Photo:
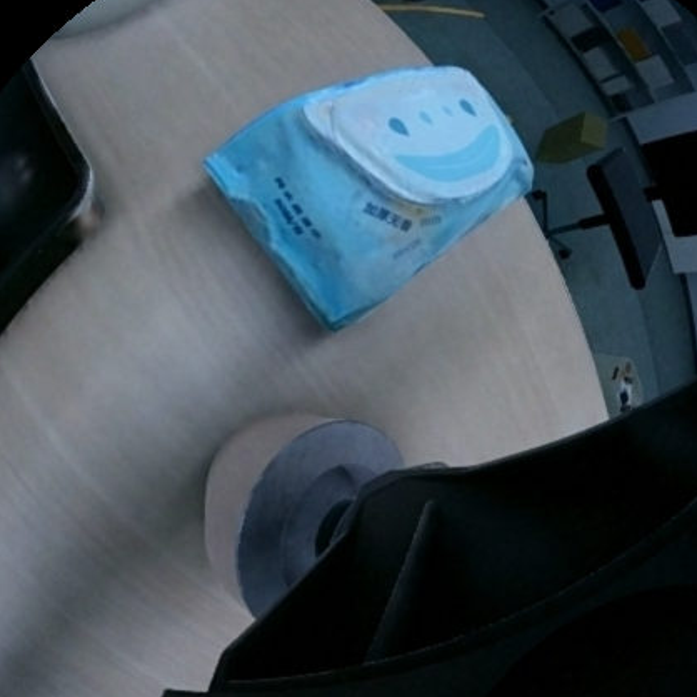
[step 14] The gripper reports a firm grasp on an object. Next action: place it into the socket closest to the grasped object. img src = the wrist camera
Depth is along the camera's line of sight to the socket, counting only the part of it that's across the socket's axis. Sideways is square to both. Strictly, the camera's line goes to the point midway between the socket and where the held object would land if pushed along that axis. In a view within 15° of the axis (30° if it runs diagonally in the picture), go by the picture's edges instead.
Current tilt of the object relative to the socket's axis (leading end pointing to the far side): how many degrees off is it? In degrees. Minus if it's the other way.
-5.8

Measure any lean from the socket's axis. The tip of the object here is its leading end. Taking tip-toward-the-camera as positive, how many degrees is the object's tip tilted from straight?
5.8 degrees

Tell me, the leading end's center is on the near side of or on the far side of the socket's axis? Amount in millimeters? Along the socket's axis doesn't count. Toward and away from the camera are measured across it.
5 mm to the near side

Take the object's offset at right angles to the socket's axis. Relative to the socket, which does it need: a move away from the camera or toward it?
away

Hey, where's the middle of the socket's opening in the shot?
(344, 538)

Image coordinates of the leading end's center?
(345, 536)

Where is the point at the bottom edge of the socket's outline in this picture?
(315, 607)

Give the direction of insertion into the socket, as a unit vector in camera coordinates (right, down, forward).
[-0.77, -0.01, 0.63]

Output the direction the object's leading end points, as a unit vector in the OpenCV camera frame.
[-0.82, -0.08, 0.57]

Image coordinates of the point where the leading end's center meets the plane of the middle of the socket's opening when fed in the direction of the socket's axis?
(337, 533)

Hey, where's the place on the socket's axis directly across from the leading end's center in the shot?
(352, 541)
